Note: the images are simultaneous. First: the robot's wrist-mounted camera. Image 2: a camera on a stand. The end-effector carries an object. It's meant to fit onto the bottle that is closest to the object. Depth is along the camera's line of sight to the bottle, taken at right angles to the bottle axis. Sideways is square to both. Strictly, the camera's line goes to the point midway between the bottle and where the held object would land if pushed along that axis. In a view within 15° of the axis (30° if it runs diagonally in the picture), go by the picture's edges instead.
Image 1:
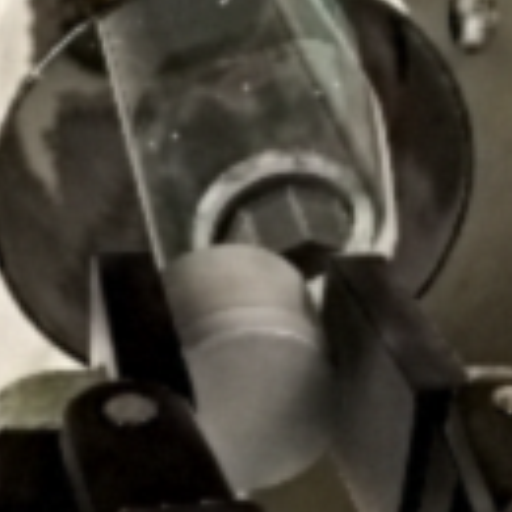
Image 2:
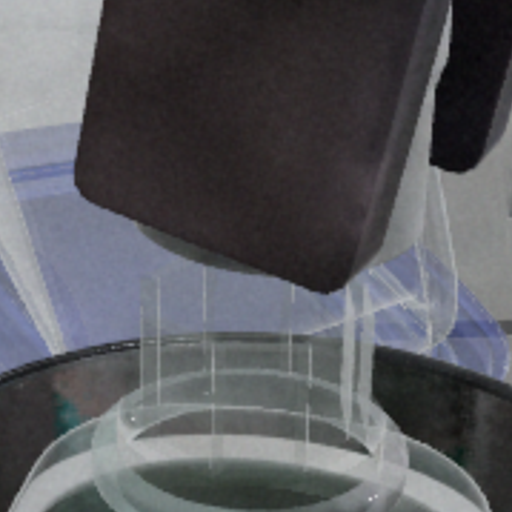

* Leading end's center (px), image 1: (222, 322)
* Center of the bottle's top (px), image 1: (306, 292)
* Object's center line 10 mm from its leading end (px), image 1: (235, 370)
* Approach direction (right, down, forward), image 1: [-0.03, -0.55, 0.83]
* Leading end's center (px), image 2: (275, 214)
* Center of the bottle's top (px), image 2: (255, 296)
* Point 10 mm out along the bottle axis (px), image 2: (260, 170)
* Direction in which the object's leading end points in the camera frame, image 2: [-0.07, 0.87, 0.49]
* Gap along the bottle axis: 0.002 m
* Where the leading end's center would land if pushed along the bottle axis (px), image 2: (274, 233)
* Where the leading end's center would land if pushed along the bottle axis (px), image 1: (219, 315)
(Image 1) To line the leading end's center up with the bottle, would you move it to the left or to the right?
Right
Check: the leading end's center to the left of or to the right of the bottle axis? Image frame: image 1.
Left
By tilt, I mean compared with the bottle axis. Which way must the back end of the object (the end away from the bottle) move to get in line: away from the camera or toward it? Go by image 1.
Away from the camera
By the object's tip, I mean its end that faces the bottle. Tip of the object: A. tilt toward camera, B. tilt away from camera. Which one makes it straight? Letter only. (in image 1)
A
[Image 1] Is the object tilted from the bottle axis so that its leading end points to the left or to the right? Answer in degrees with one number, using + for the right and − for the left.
0
